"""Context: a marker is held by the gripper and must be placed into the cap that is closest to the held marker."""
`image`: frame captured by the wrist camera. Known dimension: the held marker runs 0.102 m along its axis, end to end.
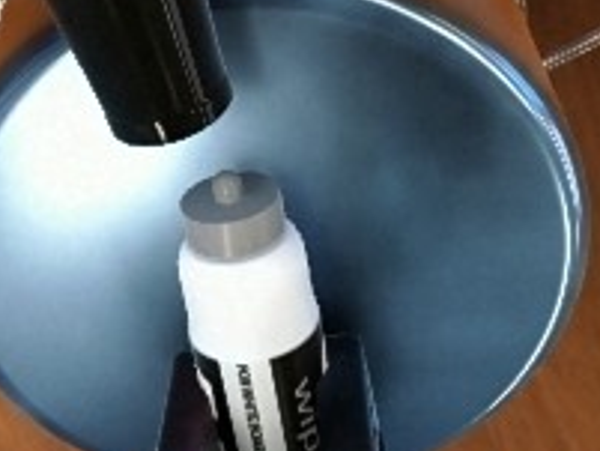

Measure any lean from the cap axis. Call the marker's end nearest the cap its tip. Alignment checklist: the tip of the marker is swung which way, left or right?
right
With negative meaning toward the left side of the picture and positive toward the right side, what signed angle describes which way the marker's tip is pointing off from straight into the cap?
+8°
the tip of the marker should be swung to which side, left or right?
left
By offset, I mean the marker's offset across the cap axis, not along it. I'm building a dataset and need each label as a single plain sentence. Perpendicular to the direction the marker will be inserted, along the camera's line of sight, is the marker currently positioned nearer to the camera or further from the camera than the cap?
It is positioned further from the camera.
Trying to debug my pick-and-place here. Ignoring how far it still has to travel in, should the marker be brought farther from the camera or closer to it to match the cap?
Closer
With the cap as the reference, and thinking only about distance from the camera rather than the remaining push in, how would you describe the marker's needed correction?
Closer to the camera
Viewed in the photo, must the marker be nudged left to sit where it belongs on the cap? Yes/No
Yes
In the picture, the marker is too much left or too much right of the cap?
Too much right
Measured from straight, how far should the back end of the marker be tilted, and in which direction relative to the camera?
4°, away from the camera
